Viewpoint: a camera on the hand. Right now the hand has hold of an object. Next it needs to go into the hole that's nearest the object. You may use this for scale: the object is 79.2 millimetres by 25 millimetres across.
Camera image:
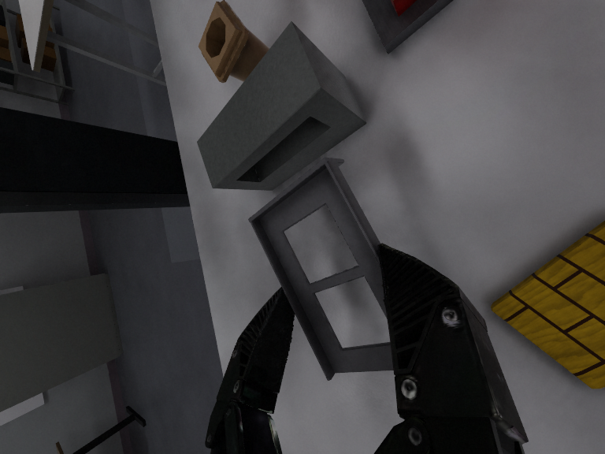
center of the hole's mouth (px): (280, 155)
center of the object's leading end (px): (291, 191)
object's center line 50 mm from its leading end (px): (324, 254)
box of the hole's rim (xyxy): [236, 116, 331, 182]
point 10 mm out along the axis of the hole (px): (284, 167)
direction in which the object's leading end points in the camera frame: [-0.46, -0.88, 0.10]
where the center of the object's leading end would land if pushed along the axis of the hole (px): (276, 151)
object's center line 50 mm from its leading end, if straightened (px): (317, 257)
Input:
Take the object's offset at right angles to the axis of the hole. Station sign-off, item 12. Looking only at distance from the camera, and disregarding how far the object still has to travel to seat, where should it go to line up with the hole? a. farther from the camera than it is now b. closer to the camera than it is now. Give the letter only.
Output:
a
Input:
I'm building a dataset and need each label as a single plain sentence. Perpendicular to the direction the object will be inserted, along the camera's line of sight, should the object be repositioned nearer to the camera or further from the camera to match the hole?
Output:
It should be repositioned further from the camera.
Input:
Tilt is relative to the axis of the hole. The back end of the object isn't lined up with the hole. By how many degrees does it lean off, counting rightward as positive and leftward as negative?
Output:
+6°
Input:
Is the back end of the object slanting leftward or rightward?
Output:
It slants rightward.
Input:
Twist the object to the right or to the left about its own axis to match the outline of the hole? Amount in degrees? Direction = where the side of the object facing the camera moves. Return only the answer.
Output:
right, 1°
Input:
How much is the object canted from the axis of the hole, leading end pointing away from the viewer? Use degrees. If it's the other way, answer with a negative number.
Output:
-2
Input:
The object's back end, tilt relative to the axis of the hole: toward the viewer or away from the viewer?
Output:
away
